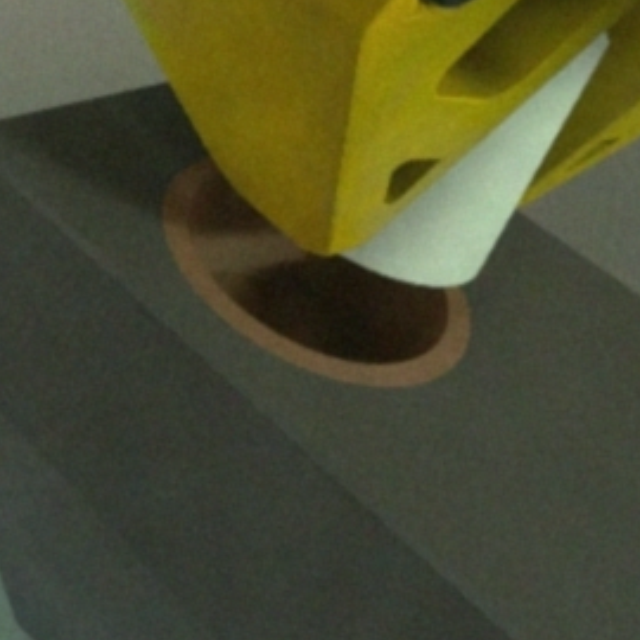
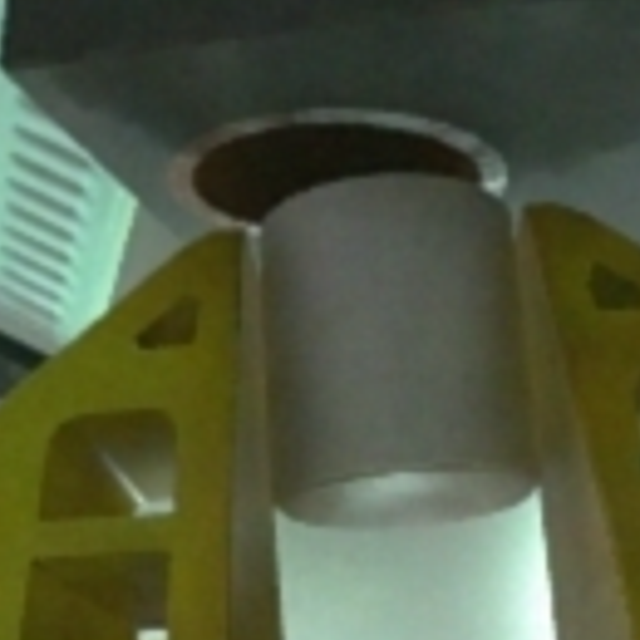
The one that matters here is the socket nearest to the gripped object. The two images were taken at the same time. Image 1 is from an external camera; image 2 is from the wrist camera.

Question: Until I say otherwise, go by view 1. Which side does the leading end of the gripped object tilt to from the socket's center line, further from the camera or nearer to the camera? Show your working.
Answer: If it were straight, the gripped object would be seen about 62° from end-on
It's seen about 66° from end-on
Its rear end leans 66 - 62 = 4° further from the camera, so its leading end points nearer to the camera
So: Nearer

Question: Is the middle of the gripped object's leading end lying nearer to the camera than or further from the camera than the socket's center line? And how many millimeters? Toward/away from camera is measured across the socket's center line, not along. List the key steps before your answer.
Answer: View 1: leading end at (372, 208), socket at (321, 253)
View 2: leading end at (385, 232), socket at (336, 184)
Let g be the gap along the axis, d the offset away from view 1's camera, and s the offset to the right in view 1
s ≈ 2.2 mm
In view 1 it looks 6.3 mm out along the axis: 0.84 g + 0.54 d - 0.01 s = 6.3
In view 2 it looks 4.6 mm across the axis (right is positive): 0.87 d + 0.5 s = 4.6
Solving: g = 4.9 mm, d = 4.0 mm
So: 4.0 mm further
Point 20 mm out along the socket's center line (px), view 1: (412, 84)
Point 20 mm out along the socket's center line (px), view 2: (337, 389)
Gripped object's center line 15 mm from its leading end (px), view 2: (398, 384)
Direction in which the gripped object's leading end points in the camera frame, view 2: [-0.09, -0.91, 0.40]
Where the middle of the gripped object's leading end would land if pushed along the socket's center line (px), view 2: (384, 184)
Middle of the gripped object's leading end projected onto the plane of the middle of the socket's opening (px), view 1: (351, 245)

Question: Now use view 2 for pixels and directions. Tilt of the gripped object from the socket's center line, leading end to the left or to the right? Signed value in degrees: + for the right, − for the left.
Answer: -3
